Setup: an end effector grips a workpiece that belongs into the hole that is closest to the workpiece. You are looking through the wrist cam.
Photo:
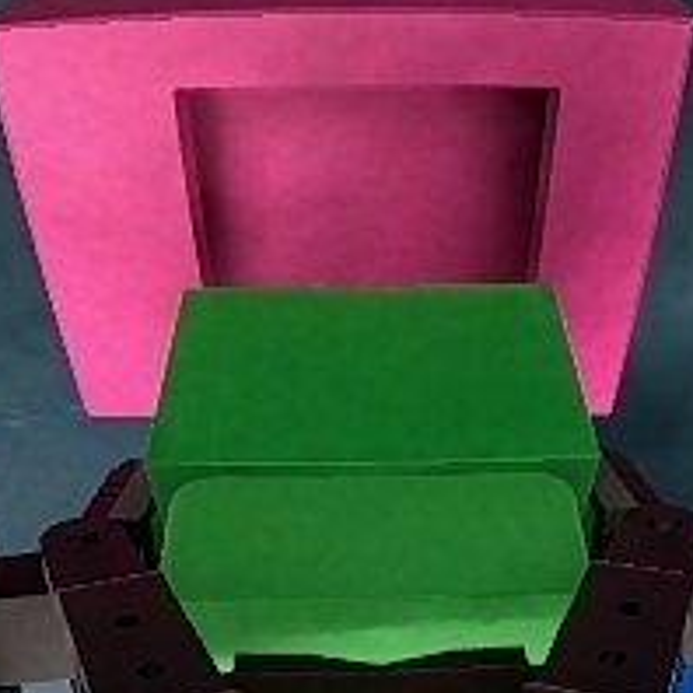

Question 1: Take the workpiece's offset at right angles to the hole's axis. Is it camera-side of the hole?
No.
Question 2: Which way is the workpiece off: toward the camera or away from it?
Away from the camera, 22 mm.
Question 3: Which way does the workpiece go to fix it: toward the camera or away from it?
Toward the camera, 22 mm.
